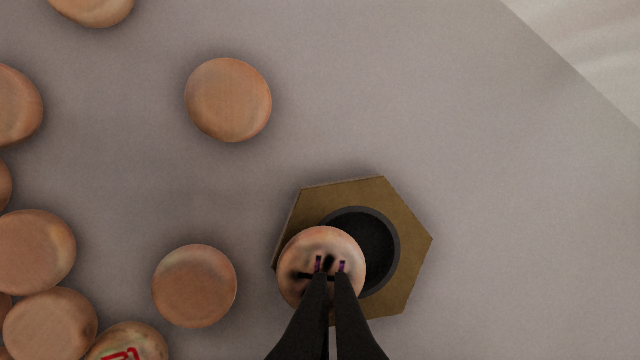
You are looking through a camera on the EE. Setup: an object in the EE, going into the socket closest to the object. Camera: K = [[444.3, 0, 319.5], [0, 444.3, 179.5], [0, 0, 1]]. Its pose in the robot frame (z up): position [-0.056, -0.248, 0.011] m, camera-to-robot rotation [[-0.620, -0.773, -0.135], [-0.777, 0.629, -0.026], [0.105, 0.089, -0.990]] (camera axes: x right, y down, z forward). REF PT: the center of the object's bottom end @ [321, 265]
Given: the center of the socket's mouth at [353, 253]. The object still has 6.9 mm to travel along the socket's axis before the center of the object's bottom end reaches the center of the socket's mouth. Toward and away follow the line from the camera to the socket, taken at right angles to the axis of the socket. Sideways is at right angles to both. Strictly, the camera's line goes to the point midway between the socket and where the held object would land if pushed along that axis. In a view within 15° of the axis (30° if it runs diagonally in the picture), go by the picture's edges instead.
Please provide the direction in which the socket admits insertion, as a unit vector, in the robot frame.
[0.00, 0.00, -1.00]
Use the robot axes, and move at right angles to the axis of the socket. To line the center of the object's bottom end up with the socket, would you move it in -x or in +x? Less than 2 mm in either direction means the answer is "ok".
-x
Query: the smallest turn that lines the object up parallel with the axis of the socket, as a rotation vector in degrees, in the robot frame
[8, -3, 0]
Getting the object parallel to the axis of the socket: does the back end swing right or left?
right
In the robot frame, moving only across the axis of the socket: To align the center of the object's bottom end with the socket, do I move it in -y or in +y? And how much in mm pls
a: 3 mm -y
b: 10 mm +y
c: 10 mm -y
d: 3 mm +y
c
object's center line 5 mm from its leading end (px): [321, 270]
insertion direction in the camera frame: [-0.11, -0.09, 0.99]
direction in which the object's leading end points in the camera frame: [0.03, -0.14, 0.99]
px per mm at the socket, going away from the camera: 2.9
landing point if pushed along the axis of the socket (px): [319, 259]
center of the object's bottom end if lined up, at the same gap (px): [357, 258]
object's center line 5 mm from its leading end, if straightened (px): [323, 269]
